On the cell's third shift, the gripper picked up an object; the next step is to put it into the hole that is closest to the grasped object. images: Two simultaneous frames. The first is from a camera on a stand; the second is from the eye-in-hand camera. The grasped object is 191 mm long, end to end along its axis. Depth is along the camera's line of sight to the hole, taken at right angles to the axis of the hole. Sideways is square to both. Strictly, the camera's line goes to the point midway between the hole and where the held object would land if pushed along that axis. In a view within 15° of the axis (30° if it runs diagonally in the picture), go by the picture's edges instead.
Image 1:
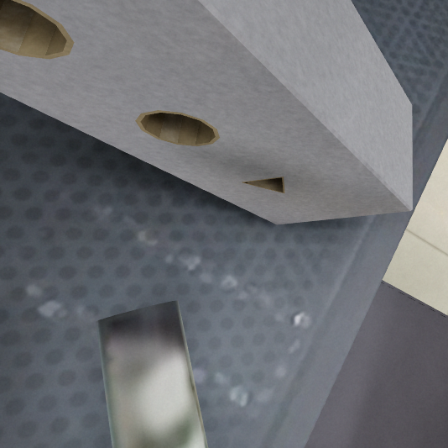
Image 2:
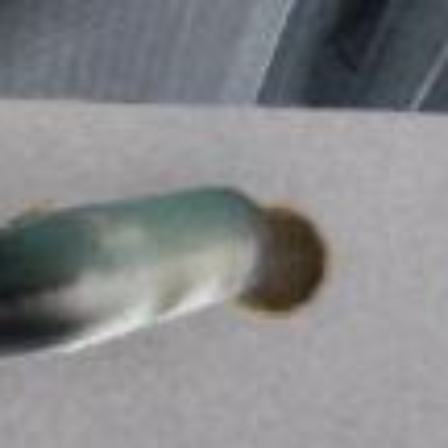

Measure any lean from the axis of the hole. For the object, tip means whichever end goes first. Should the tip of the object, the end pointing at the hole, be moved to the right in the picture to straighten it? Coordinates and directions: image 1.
Yes
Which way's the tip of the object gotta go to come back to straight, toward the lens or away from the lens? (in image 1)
Away
